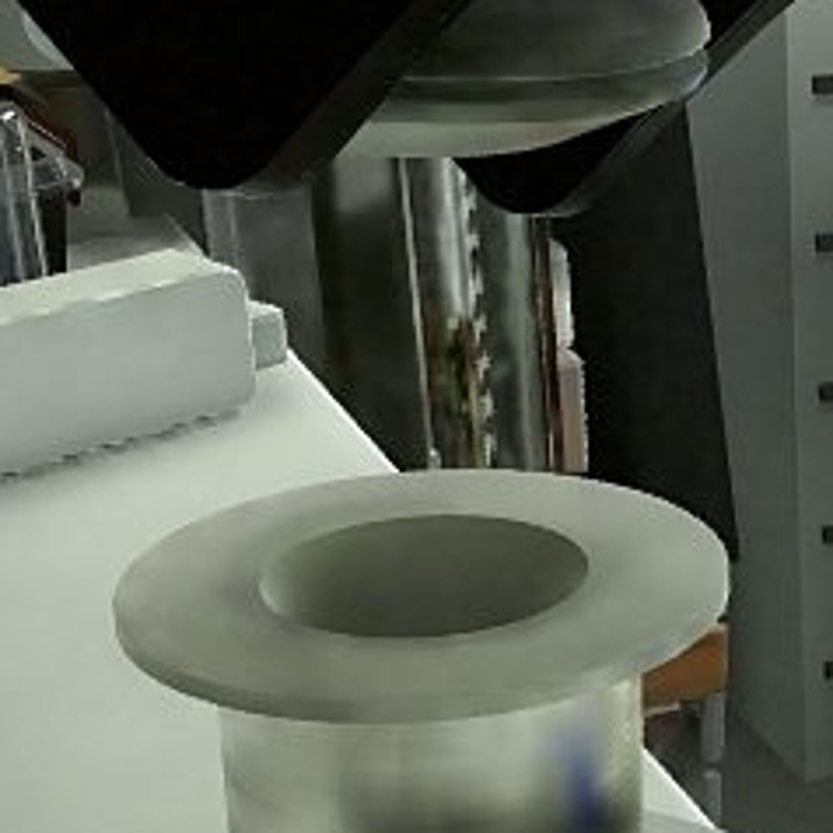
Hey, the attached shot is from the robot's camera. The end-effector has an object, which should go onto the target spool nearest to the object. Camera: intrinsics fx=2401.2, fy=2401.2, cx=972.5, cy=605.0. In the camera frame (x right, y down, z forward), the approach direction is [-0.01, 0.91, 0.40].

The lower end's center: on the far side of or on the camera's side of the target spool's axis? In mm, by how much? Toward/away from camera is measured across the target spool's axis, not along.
Camera's side, 0.1 mm
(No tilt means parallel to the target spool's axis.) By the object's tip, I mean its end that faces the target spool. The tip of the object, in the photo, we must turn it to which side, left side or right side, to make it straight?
right
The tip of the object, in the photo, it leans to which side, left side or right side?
left
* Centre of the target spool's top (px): (425, 571)
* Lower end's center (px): (378, 110)
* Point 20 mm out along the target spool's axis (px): (400, 307)
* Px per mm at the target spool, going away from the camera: 5.2
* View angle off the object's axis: 78°
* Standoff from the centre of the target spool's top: 33.8 mm
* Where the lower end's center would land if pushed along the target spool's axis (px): (422, 571)
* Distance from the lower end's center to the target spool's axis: 0.2 mm
